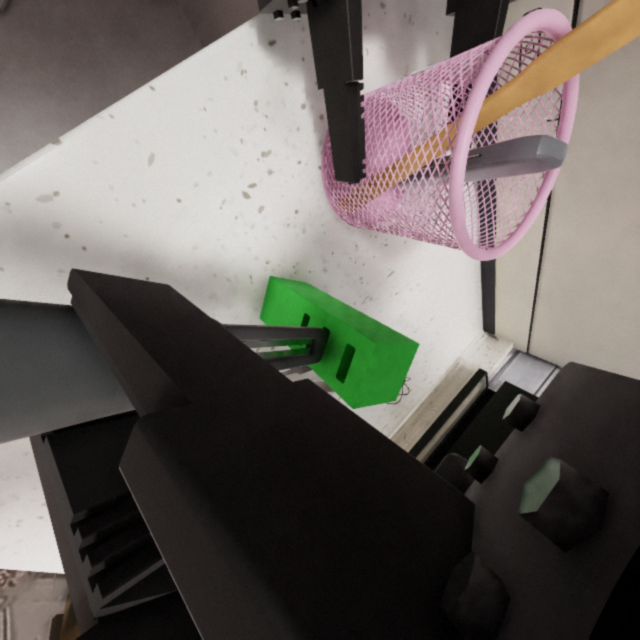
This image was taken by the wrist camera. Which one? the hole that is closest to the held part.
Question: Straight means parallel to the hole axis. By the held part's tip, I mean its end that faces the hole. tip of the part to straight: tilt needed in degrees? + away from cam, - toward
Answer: -22°
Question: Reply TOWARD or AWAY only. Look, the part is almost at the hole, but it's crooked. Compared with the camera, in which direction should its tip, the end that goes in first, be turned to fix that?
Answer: TOWARD
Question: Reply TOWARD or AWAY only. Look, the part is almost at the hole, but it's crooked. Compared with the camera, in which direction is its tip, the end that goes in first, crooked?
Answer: AWAY
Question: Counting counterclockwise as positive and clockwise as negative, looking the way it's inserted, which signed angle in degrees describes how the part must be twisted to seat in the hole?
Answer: -14°
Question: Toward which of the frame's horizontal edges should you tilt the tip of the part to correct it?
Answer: Toward the bottom edge
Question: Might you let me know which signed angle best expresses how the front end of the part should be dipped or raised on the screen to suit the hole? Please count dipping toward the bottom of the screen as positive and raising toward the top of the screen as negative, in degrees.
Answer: +3°
